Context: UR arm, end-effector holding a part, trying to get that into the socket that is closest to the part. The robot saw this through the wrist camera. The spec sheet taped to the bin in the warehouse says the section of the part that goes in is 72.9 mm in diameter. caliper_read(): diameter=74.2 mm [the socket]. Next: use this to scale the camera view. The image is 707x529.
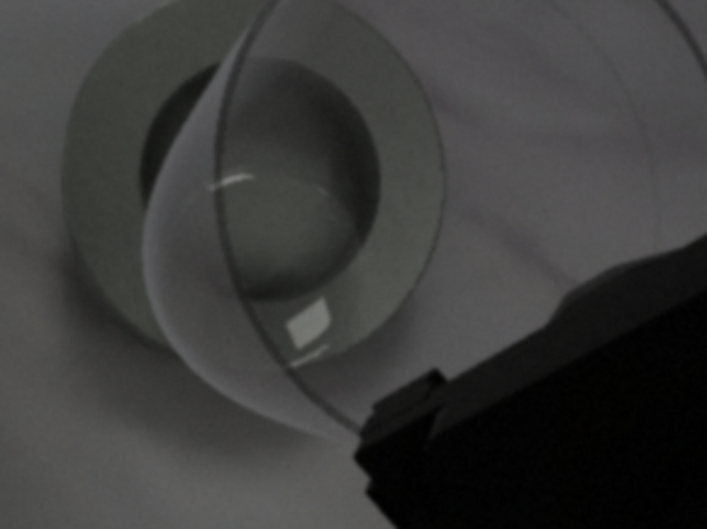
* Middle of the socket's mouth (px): (264, 181)
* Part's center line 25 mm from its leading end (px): (283, 262)
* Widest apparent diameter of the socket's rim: 248 px
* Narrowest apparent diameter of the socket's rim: 238 px
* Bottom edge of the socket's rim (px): (264, 303)

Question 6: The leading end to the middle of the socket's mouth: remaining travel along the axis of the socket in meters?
Hard to tell when looking along the axis: about 0.001 to 0.032 m. A side view would settle it.
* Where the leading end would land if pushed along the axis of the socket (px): (257, 268)
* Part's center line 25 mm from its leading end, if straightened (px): (281, 270)

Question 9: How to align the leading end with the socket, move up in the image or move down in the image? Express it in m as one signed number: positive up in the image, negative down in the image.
0.027

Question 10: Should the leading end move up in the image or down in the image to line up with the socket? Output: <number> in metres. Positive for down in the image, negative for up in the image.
-0.027

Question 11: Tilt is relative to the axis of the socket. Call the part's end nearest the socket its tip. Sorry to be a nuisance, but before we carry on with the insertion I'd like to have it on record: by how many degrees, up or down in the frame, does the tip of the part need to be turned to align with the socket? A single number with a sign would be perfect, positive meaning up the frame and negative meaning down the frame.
+5.6°

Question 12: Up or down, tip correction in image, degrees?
Up 5.6°
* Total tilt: 5.8 degrees
